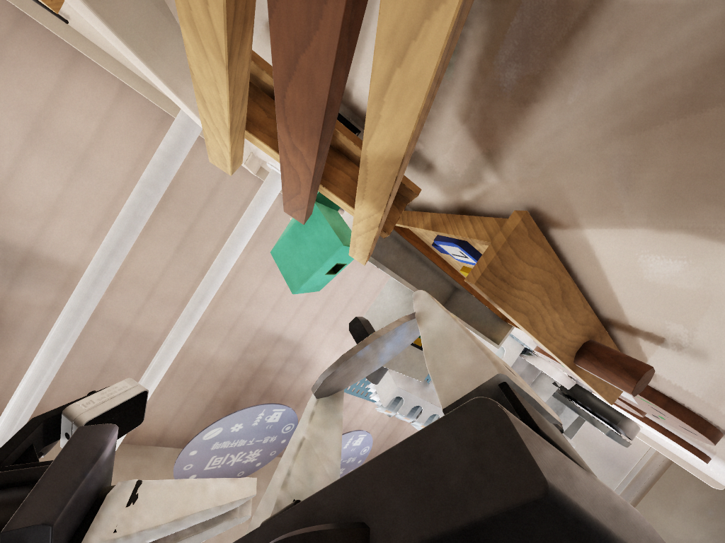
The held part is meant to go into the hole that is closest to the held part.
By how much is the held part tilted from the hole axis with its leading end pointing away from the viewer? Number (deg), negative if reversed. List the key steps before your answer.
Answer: If it were straight, the held part would be seen about 83° from end-on
It's seen about 70° from end-on
Its back end leans 83 - 70 = 13° toward the viewer, so its leading end points away from the viewer
Answer: 13
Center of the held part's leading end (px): (355, 319)
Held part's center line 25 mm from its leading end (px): (377, 355)
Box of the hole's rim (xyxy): [326, 264, 345, 274]
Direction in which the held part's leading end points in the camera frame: [-0.51, -0.70, 0.50]
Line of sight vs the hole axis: 69 degrees
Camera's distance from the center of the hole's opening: 14.3 cm
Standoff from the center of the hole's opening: 35.4 mm
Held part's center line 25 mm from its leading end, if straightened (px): (377, 356)
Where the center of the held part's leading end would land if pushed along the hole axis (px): (327, 274)
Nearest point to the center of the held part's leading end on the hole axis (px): (364, 313)
